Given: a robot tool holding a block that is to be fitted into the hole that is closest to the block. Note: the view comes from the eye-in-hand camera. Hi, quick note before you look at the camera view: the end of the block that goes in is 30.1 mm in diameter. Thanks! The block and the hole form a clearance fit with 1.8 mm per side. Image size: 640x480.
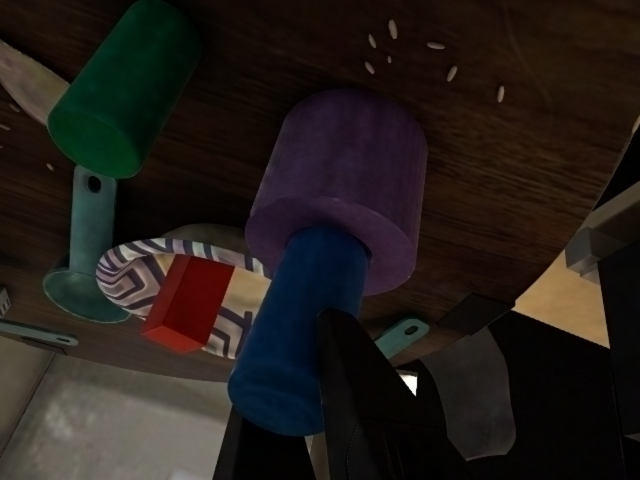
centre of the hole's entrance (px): [328, 253]
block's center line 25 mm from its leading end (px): [311, 308]
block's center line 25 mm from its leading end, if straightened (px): [311, 324]
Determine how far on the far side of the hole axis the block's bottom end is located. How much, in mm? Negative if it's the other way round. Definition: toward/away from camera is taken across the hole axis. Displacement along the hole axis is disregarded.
-6
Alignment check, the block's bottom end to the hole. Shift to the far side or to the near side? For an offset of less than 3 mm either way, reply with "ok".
far side
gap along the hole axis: 7 mm
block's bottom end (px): [326, 260]
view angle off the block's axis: 39°
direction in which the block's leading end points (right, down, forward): [0.19, -0.57, 0.80]
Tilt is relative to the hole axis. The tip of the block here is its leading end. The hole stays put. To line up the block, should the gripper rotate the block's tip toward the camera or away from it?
Rotate the tip 20° toward the camera.
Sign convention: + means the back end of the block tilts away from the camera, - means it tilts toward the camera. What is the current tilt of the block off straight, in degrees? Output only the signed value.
-20
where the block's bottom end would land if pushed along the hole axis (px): [329, 245]
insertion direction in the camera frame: [0.20, -0.80, 0.56]
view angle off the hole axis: 57°
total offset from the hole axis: 6 mm
